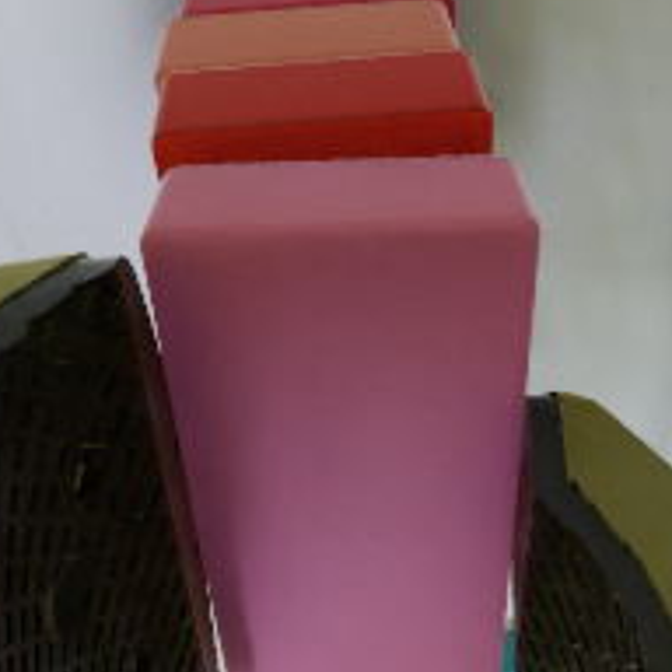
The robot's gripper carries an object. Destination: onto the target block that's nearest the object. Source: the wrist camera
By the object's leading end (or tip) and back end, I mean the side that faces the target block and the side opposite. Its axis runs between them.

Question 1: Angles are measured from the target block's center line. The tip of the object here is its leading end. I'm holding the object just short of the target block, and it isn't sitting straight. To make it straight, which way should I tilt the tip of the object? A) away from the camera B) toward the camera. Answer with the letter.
B
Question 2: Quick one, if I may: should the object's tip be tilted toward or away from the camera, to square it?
Toward
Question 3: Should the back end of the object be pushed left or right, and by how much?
Right, 2.6°
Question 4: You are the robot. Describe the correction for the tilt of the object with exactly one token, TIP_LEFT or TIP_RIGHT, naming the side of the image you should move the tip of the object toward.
TIP_LEFT
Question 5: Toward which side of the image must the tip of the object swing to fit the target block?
Left
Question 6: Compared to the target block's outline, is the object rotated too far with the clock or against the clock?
with
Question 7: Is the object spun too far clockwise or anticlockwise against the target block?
clockwise
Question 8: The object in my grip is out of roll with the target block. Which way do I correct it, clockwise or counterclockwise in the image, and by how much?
Counterclockwise, by 1.8°.
